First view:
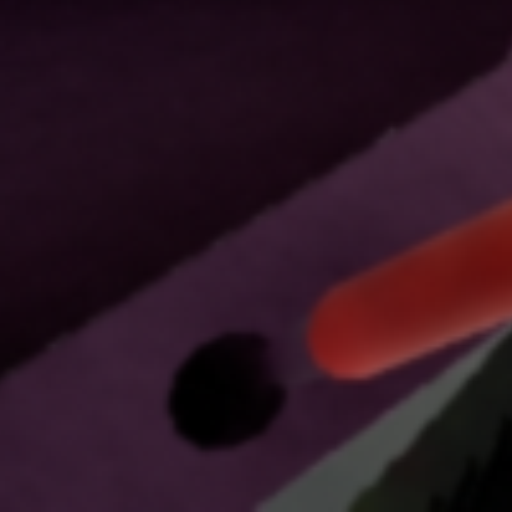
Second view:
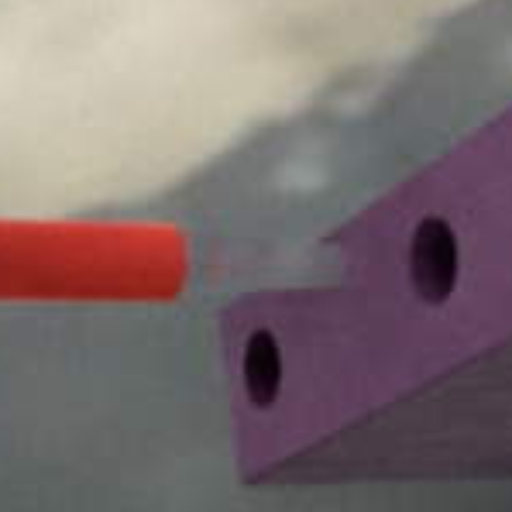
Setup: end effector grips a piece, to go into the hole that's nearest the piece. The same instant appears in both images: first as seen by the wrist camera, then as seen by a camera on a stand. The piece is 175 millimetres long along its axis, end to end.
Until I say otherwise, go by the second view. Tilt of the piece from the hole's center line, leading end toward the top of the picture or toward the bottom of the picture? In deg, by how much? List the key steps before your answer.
Leading end at x=337, y=265
20 mm back along its center line: x=98, y=261
If it were straight, that would be at x=100, y=262
The difference has a component of 0.9 px toward the top of the picture
At about 13.56 px/mm, that's 0.9 / 13.56 = 0.1 mm
Its rear end leans asin(0.1 / 20) = 0° that way
So: 0°
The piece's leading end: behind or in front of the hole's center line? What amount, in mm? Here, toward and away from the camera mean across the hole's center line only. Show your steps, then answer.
The second view: leading end at x=337, y=265, hole at x=433, y=260
The first view: leading end at x=288, y=358, hole at x=230, y=390
Let g be the gap along the axis, d the offset away from the second view's camera, and s the offset downward in the second view
s ≈ 0.5 mm
In the second view it looks 7.4 mm out along the axis: 0.86 g + 0.52 d = 7.4
In the first view it looks 3.5 mm out along the axis: 0.24 g + 0.96 d + 0.12 s = 3.5
Solving: g = 7.6 mm, d = 1.7 mm
So: behind, 1.7 mm
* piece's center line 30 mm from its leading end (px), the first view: x=449, y=287
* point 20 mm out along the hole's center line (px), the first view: x=316, y=350
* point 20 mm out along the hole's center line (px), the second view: x=203, y=257
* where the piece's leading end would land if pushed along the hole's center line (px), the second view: x=422, y=266
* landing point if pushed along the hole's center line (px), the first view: x=256, y=373
